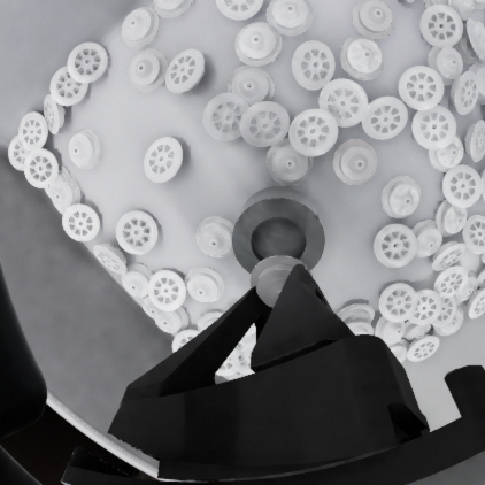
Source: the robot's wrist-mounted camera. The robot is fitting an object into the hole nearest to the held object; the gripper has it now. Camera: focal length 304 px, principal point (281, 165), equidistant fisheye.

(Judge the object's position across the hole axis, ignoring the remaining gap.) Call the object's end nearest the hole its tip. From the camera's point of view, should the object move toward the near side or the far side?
Toward the near side.

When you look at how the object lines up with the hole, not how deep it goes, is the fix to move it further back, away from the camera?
No

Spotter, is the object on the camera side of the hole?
No

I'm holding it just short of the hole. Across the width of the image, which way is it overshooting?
To the right.

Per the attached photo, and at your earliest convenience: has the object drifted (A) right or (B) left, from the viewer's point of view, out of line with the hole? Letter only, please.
A
